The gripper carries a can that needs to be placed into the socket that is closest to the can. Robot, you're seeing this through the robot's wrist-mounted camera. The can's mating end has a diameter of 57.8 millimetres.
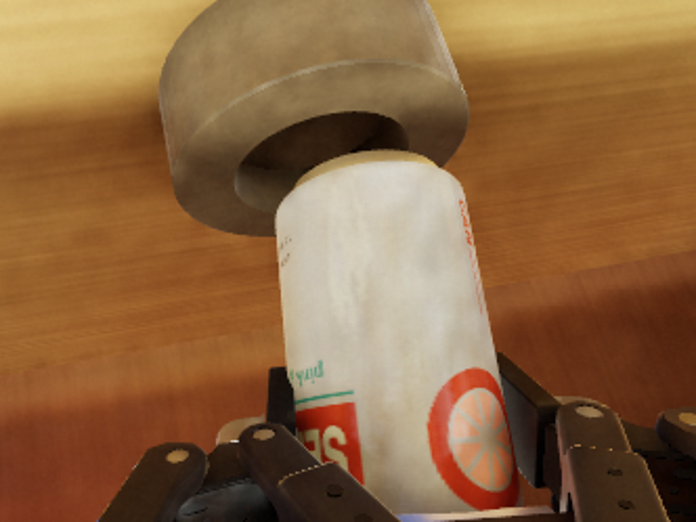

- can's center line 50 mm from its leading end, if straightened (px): (409, 338)
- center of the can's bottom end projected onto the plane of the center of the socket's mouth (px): (352, 147)
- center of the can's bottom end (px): (364, 188)

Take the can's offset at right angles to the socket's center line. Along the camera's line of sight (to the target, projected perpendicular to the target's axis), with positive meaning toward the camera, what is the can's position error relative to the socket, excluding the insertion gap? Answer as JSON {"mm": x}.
{"mm": 8.0}

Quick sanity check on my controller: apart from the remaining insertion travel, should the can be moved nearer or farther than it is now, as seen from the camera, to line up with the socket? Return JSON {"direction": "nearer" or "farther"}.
{"direction": "farther"}
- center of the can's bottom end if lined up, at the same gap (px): (332, 209)
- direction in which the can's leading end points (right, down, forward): [-0.07, -0.95, 0.30]
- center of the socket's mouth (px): (321, 169)

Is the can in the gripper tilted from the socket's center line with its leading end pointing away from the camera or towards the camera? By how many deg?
0°
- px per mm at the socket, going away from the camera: 1.5
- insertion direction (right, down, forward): [-0.21, -0.92, 0.33]

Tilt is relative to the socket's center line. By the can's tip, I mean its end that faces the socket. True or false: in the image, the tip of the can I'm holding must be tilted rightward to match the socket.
False
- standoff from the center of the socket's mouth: 15.5 mm
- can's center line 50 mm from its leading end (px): (384, 343)
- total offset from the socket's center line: 14.2 mm
